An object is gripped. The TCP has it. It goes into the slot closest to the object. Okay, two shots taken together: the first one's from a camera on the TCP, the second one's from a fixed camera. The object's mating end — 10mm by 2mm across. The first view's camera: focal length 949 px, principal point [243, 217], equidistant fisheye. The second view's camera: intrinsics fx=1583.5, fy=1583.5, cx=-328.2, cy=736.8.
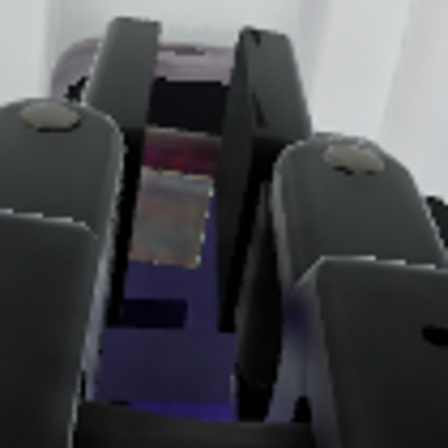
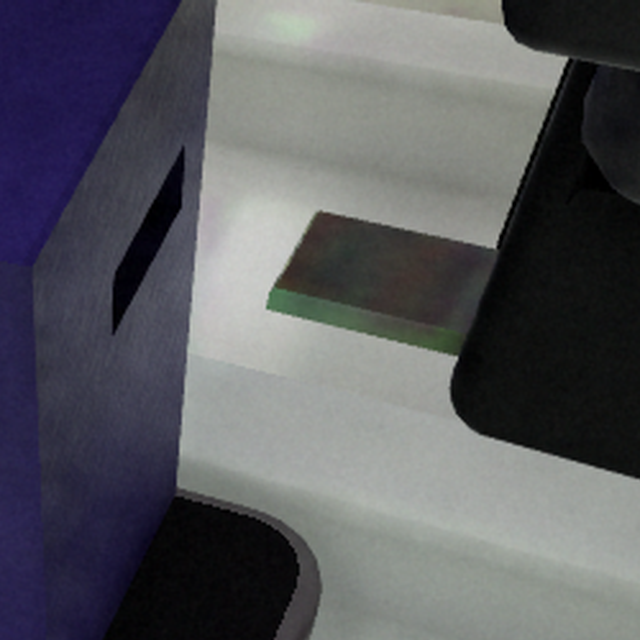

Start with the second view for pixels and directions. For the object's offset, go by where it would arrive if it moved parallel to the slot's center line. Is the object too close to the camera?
Yes.
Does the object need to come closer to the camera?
No.
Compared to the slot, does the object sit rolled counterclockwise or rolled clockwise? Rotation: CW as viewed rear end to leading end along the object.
clockwise
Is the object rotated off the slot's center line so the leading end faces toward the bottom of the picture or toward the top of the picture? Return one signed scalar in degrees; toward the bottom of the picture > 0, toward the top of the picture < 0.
-1
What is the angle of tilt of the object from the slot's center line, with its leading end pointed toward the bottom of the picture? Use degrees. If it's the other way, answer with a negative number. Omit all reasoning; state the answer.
-1
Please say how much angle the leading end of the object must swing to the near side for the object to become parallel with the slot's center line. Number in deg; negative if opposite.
1
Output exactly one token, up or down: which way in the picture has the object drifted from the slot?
up
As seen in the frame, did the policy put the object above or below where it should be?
Above
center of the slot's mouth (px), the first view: [142, 313]
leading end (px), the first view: [162, 261]
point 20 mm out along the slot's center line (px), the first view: [158, 199]
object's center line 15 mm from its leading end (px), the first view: [178, 168]
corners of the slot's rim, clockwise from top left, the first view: [91, 296], [189, 300], [195, 329], [93, 326]
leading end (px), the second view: [291, 258]
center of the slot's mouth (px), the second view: [148, 240]
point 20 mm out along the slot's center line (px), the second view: [402, 296]
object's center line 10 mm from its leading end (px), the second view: [425, 289]
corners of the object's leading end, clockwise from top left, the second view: [316, 207], [311, 229], [265, 309], [269, 288]
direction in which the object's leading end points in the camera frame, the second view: [-0.84, -0.36, 0.41]
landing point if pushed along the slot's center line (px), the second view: [143, 226]
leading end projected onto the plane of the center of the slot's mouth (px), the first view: [152, 325]
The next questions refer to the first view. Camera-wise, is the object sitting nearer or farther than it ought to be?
nearer
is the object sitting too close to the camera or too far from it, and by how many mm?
too close to the camera, 3 mm
